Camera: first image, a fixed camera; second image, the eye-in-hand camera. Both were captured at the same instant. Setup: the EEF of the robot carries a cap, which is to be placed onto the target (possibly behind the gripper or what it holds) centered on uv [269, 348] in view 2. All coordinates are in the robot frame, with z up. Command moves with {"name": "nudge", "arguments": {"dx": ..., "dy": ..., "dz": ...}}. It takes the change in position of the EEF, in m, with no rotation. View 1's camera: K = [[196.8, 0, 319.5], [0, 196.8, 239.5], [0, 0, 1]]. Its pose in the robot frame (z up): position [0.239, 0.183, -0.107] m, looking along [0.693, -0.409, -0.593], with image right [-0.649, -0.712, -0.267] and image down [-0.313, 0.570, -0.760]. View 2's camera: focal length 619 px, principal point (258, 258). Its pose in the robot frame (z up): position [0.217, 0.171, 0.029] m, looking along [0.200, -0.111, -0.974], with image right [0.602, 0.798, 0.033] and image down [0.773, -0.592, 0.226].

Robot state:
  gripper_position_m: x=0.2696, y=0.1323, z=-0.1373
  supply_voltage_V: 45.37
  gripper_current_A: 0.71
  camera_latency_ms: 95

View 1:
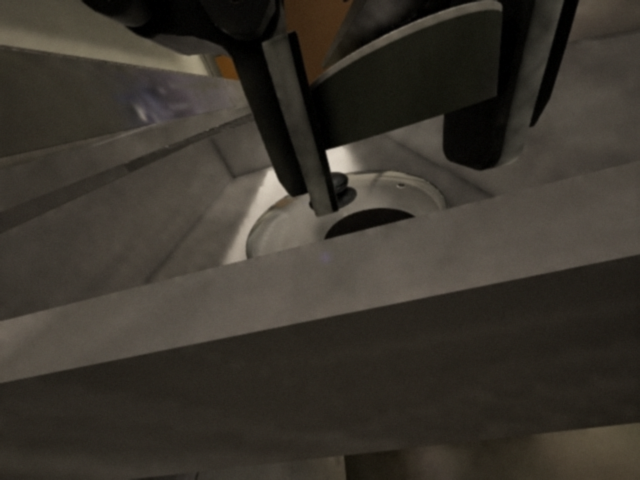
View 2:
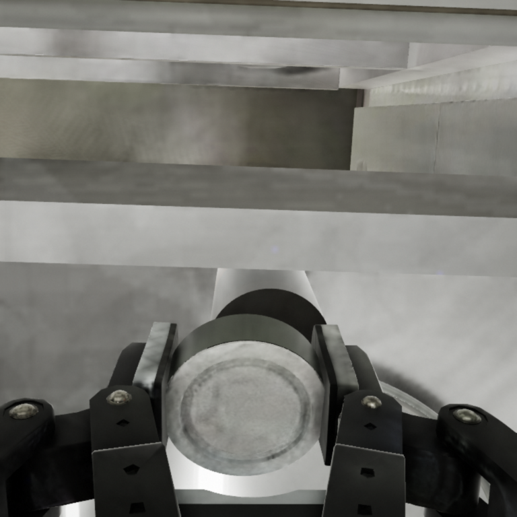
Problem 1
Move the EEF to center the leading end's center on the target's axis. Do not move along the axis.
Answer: {"name": "nudge", "arguments": {"dx": 0.0097, "dy": 0.0032, "dz": 0.0000}}
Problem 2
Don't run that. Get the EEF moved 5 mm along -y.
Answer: {"name": "nudge", "arguments": {"dx": 0.0000, "dy": -0.0050, "dz": 0.0000}}
